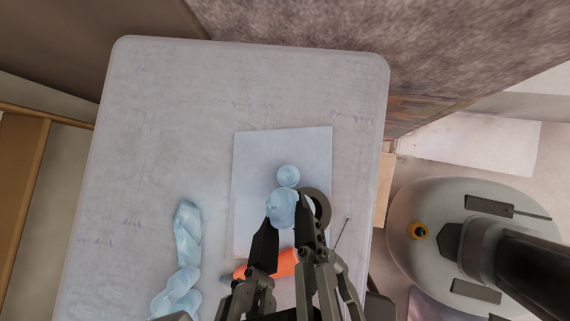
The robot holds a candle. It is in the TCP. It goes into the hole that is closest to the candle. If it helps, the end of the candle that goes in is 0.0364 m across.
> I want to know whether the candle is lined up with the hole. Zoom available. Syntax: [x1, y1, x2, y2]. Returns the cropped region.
[250, 130, 370, 250]
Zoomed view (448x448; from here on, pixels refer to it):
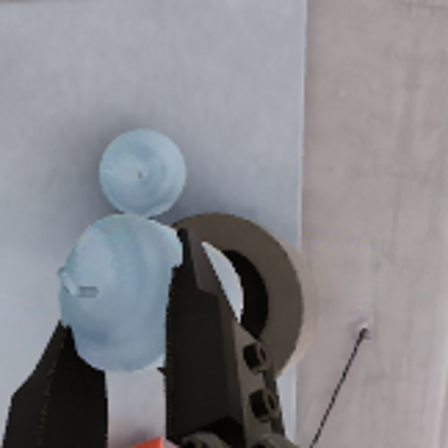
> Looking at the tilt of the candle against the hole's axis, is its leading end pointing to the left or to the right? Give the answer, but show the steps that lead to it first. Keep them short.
Leading end at (192, 298)
50 mm back along its center line: (94, 287)
If it were straight, that would be at (128, 299)
The difference has a component of 36.0 px to the left
At about 3.94 px/mm, that's 36.0 / 3.94 = 9.1 mm
Its back end leans asin(9.1 / 50) = 10° that way, so its leading end points to the right
Answer: Right
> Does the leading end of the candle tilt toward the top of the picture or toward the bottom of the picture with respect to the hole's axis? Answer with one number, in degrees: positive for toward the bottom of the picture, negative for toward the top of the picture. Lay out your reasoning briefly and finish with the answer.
Leading end at (192, 298)
50 mm back along its center line: (94, 287)
If it were straight, that would be at (128, 299)
The difference has a component of 11.5 px toward the top of the picture
At about 4.52 px/mm, that's 11.5 / 4.52 = 2.5 mm
Its back end leans asin(2.5 / 50) = 3° that way, so its leading end points toward the bottom of the picture
Answer: +3
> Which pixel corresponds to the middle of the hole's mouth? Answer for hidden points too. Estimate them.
(212, 301)
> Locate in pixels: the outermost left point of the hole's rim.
(160, 301)
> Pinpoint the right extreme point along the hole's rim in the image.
(268, 302)
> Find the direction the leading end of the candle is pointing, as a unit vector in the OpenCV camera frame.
[0.54, 0.29, 0.79]
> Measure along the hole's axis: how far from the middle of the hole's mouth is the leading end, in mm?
Hard to tell from this far: about 18 to 41 mm. A closer look would settle it.
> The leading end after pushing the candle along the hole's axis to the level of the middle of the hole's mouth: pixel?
(220, 298)
